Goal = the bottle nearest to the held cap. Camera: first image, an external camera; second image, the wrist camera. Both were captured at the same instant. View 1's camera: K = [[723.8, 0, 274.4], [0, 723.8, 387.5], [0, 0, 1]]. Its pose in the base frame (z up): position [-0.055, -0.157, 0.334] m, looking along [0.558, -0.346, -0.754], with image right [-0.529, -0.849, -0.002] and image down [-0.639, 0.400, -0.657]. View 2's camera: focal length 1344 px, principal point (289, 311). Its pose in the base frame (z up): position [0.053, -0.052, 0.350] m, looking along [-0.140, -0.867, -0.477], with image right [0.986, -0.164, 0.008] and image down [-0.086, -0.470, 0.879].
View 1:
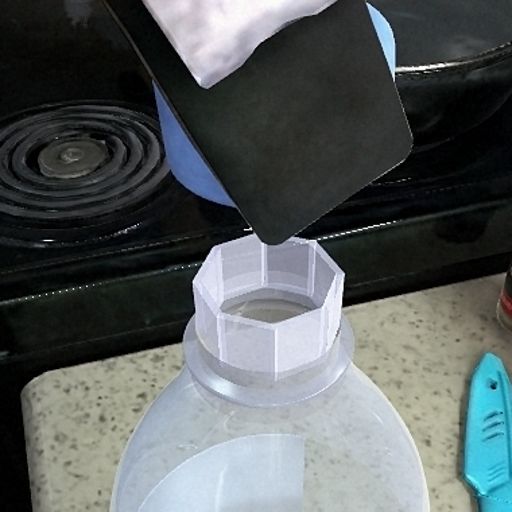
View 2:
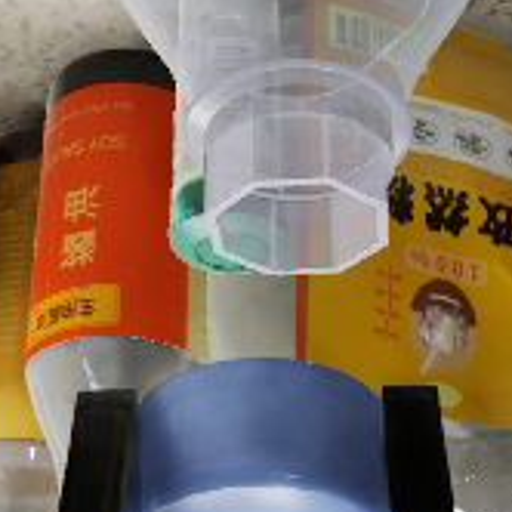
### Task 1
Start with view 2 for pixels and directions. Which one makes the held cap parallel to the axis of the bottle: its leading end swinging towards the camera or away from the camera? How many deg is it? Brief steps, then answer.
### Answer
Leading end at (261, 420)
10 mm back along its center line: (261, 491)
If it were straight, that would be at (261, 494)
The difference has a component of 2.4 px towards the camera
At about 2.88 px/mm, that's 2.4 / 2.88 = 0.8 mm
Its tail end leans asin(0.8 / 10) = 5° that way, so its leading end points away from the camera
So: towards, 5°
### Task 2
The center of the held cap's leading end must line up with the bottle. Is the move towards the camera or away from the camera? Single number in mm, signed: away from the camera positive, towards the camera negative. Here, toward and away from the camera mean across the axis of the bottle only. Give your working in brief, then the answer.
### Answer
View 2: leading end at (261, 420), bottle at (298, 229)
View 1: leading end at (279, 141), bottle at (268, 277)
Let g be the gap along the axis, d the offset away from view 2's camera, and s the offset to the right in view 2
s ≈ -5.1 mm
In view 2 it looks 24.4 mm out along the axis: 0.85 g + 0.53 d + 0.01 s = 24.4
In view 1 it looks 1.7 mm across the axis (right is positive): 0.93 d - 0.37 s = 1.7
Solving: g = 28.9 mm, d = -0.2 mm
So: 0.2
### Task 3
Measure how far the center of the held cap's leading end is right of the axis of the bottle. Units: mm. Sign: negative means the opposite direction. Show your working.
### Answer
Leading end at (261, 420), bottle at (298, 229)
Gap along the axis ≈ 29.0 mm
Pushed straight on, it lands at (261, 228)
Its miss has a component of 36.7 px left
Scale that way ≈ 7.2 px/mm
Offset = 36.7 / 7.2 = 5.1 mm
So: -5.1
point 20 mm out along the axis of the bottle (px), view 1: (267, 177)
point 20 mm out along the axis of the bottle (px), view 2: (300, 358)
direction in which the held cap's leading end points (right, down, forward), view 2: [-0.01, -0.84, 0.55]
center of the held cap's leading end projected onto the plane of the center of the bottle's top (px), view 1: (278, 295)
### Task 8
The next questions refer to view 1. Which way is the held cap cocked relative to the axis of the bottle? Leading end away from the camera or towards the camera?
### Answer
away
